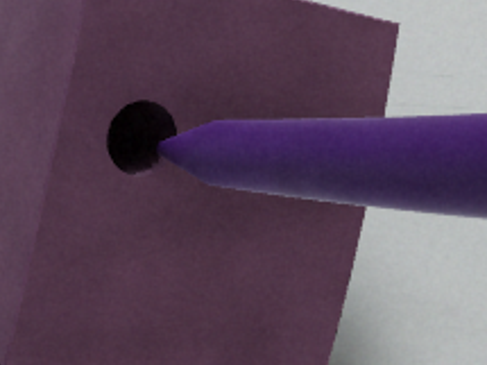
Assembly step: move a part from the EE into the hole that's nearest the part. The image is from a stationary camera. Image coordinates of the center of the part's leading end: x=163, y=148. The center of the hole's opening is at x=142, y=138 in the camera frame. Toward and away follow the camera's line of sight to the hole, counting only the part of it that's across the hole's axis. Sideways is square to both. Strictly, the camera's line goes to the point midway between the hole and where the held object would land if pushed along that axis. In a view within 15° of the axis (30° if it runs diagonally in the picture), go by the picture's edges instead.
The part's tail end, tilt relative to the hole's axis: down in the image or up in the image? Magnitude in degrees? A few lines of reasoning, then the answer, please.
Leading end at x=163, y=148
30 mm back along its center line: x=323, y=159
If it were straight, that would be at x=336, y=200
The difference has a component of 35.7 px up in the image
At about 13.72 px/mm, that's 35.7 / 13.72 = 2.6 mm
Its tail end leans asin(2.6 / 30) = 5° that way, so its leading end points down in the image
So: up, 5°
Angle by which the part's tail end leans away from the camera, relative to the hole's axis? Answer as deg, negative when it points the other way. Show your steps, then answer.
Leading end at x=163, y=148
30 mm back along its center line: x=323, y=159
If it were straight, that would be at x=336, y=200
The difference has a component of 22.6 px toward the camera
At about 10.56 px/mm, that's 22.6 / 10.56 = 2.1 mm
Its tail end leans asin(2.1 / 30) = 4° that way, so its leading end points away from the camera
So: -4
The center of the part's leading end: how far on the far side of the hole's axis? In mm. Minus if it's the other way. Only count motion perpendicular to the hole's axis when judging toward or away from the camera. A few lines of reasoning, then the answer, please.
Leading end at x=163, y=148, hole at x=142, y=138
Gap along the axis ≈ 4.4 mm
Pushed straight in, it lands at x=145, y=143
Its miss has a component of 4.4 px away from the camera
Scale that way ≈ 8.35 px/mm
Offset = 4.4 / 8.35 = 0.5 mm
So: 0.5
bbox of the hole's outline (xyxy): [106, 100, 176, 176]
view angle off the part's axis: 23°
